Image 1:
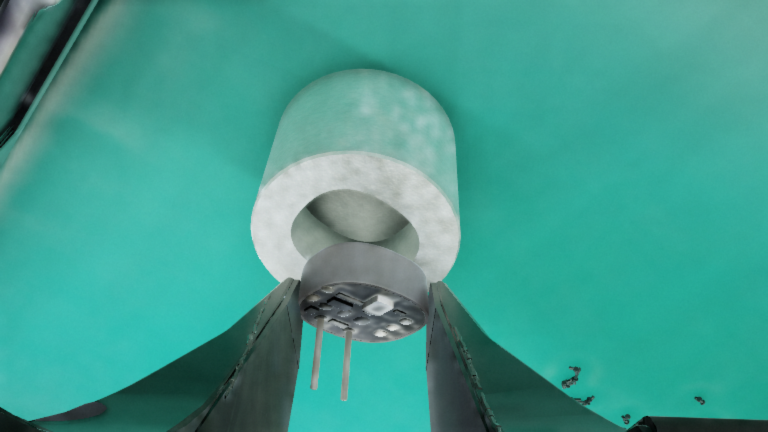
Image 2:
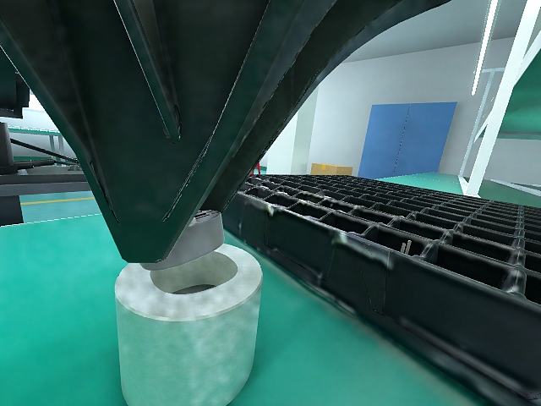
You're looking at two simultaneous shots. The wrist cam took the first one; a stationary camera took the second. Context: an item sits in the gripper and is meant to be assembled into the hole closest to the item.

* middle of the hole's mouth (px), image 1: (355, 239)
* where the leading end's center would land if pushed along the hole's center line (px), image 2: (184, 271)
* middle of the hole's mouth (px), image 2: (196, 268)
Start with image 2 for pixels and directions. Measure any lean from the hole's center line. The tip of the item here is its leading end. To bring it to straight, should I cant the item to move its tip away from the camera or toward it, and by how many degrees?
Tip away from the camera, 8°
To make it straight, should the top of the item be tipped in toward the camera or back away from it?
It should be tipped 8 degrees in toward the camera.
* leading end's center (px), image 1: (365, 272)
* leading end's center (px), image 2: (184, 251)
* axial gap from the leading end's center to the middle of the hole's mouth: 7 mm
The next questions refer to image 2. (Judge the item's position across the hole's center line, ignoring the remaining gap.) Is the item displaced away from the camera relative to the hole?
No
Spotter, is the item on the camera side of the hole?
Yes
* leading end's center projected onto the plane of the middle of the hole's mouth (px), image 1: (367, 249)
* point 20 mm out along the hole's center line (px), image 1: (347, 304)
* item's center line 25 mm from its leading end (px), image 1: (358, 381)
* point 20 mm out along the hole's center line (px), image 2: (197, 214)
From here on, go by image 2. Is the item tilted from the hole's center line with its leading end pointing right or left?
right
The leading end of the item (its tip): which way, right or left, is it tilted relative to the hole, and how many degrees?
Right, 14°
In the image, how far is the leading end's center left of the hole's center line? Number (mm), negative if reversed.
4
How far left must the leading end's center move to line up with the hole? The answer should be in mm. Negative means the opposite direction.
-4
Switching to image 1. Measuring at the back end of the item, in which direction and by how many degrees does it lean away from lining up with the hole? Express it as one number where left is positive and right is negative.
-2°
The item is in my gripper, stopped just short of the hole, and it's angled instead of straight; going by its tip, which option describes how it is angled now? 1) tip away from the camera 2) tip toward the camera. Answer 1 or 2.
2
